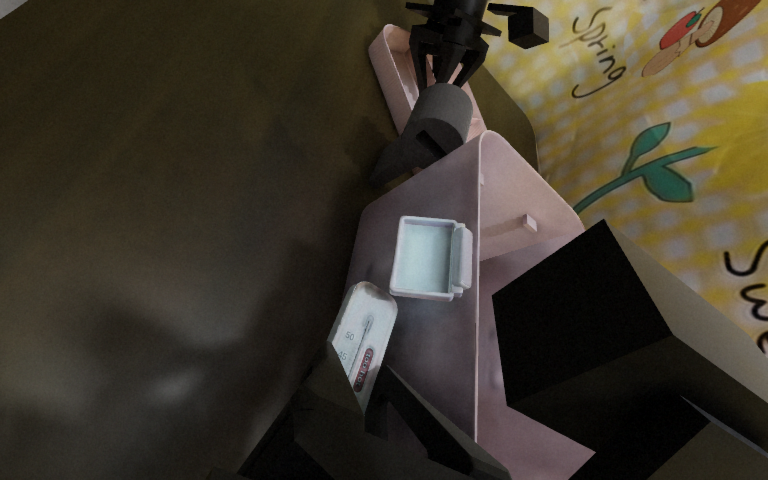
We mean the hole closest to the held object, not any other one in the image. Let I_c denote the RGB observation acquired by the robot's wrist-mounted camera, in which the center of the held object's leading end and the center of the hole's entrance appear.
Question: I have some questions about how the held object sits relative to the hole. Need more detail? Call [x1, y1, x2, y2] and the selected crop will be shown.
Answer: [230, 40, 660, 470]
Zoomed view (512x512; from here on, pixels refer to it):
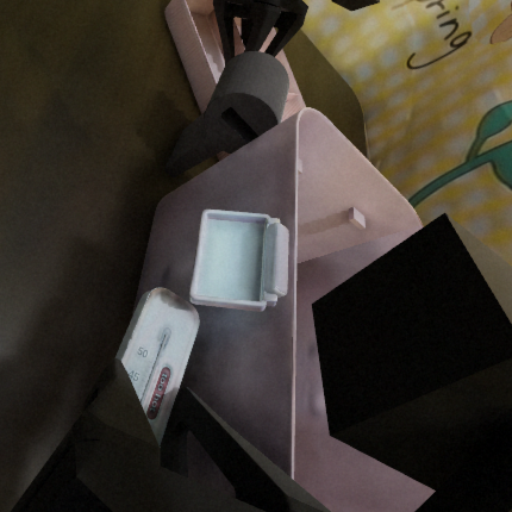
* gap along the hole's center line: 141.6 mm
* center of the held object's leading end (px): (174, 298)

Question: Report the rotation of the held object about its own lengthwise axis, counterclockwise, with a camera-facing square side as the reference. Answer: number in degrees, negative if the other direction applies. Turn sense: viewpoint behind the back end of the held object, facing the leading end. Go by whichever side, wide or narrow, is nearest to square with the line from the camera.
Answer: -26
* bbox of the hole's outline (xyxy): [219, 106, 260, 145]

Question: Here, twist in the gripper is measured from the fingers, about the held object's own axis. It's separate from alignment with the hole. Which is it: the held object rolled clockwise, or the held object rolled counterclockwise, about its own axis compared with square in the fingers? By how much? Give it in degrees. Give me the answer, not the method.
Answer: clockwise, 6°

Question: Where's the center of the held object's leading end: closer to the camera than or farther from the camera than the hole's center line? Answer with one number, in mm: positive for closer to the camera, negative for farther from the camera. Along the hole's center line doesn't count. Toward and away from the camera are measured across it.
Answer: +5.0

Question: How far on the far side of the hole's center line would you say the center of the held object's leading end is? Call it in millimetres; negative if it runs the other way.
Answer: -5.0

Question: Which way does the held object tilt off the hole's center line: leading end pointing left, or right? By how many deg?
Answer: right, 1°
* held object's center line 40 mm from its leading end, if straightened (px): (146, 380)
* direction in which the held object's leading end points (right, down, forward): [0.31, -0.78, 0.54]

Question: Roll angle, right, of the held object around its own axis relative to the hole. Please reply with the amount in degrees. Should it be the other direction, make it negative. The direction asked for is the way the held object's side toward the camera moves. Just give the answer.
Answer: -5

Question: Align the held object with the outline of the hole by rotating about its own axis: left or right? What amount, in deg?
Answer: right, 5°
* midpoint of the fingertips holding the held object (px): (143, 385)
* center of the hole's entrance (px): (240, 126)
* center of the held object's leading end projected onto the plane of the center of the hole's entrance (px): (237, 119)
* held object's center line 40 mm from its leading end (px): (143, 381)
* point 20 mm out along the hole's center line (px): (233, 145)

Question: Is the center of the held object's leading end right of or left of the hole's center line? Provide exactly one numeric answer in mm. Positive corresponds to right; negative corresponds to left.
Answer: -3.3

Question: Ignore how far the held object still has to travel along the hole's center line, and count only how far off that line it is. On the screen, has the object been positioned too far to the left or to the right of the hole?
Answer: It has been positioned too far to the left.
